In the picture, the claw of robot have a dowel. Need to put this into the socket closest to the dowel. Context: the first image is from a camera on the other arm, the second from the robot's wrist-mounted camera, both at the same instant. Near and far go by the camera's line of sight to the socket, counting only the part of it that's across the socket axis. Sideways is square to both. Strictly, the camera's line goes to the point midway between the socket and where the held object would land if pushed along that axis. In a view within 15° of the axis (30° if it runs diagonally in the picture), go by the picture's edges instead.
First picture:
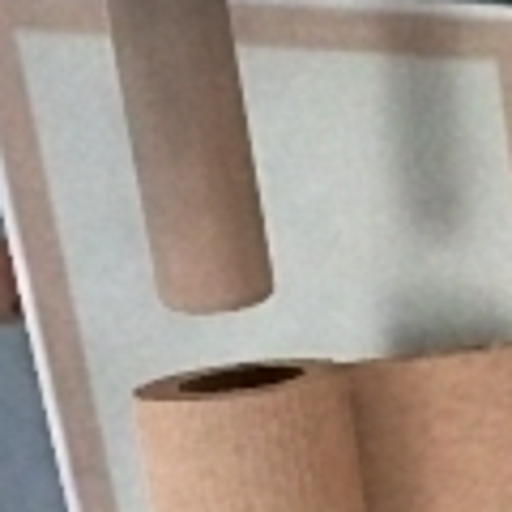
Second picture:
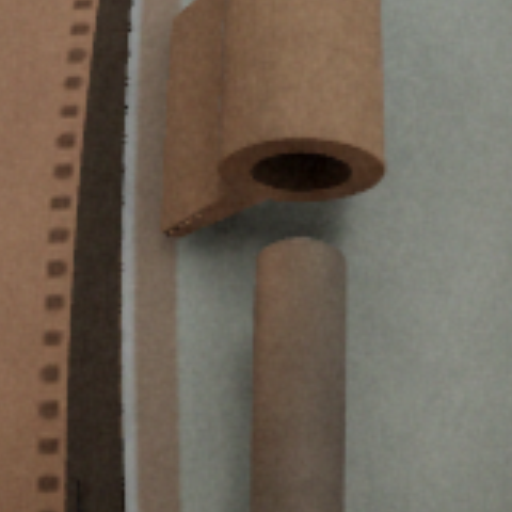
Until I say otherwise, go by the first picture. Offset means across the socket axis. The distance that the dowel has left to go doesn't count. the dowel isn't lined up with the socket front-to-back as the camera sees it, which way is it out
forward, toward the camera
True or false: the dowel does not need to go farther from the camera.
False
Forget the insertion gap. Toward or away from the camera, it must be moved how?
Away from the camera
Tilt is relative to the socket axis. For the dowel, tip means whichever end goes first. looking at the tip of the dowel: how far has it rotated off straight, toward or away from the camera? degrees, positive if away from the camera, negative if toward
+2°
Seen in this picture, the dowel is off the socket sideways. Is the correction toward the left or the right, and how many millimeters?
Toward the right, 2 mm
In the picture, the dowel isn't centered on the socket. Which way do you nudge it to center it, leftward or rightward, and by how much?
Rightward, 2 mm
